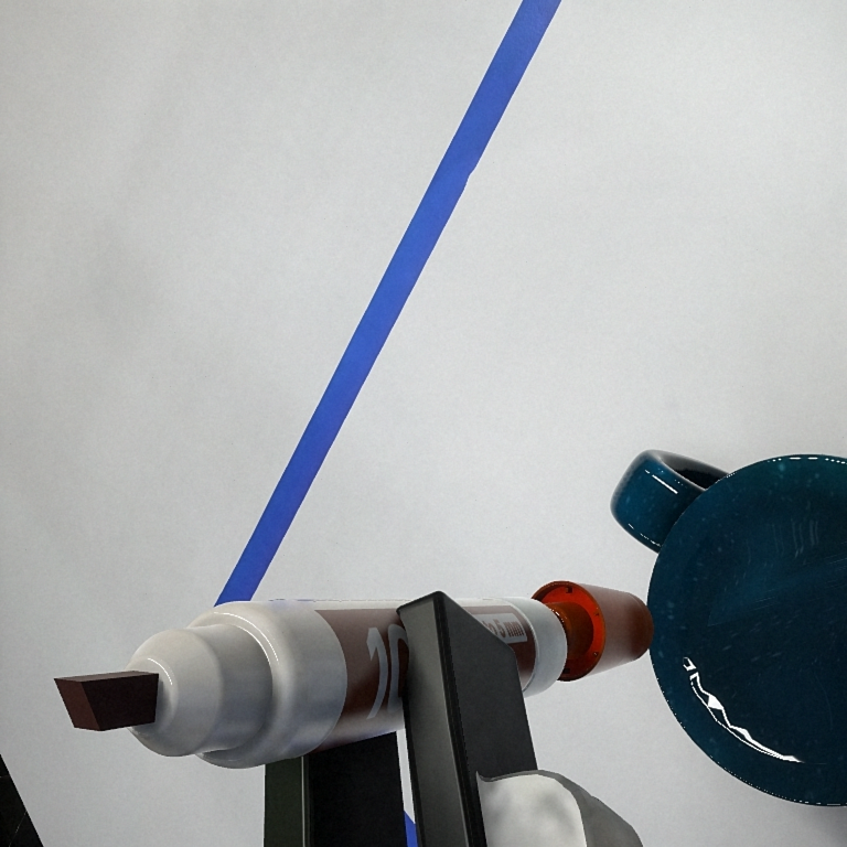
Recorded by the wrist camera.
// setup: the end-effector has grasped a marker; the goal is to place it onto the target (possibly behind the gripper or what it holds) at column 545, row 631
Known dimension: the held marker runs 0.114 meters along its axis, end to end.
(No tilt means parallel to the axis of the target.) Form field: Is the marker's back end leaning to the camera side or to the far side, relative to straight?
The back end leans 17° to the camera side.

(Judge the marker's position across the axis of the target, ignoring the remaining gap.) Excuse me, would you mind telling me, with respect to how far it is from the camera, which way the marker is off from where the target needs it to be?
Too far from the camera

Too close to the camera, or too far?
Too far.

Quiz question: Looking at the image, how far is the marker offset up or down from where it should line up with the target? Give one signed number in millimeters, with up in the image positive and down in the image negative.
-2.4 mm
